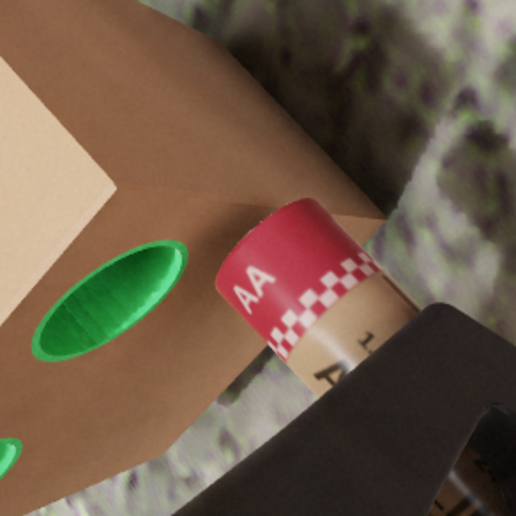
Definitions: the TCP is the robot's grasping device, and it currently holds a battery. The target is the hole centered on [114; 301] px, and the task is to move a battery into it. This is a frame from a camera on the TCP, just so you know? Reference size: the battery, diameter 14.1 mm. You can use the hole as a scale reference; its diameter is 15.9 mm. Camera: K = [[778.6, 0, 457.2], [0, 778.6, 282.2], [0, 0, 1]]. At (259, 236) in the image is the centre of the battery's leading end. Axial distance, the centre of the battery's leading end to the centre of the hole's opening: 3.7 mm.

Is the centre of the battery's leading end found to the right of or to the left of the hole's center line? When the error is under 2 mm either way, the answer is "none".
right
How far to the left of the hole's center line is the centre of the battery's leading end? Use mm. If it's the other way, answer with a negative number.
-15.2
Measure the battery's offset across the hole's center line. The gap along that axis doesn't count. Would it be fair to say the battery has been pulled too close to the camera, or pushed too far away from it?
pushed
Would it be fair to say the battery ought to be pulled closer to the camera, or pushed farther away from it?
pulled
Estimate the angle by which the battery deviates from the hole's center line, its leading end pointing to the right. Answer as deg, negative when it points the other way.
-1
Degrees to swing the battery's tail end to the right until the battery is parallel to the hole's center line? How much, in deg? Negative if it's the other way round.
-1
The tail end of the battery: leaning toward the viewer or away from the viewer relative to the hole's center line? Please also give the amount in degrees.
away, 1°
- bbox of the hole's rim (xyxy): [39, 245, 181, 355]
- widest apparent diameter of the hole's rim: 168 px
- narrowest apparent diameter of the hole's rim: 61 px
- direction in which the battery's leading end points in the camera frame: [-0.70, -0.71, 0.10]
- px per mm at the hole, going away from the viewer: 4.0
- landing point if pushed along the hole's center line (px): (237, 212)
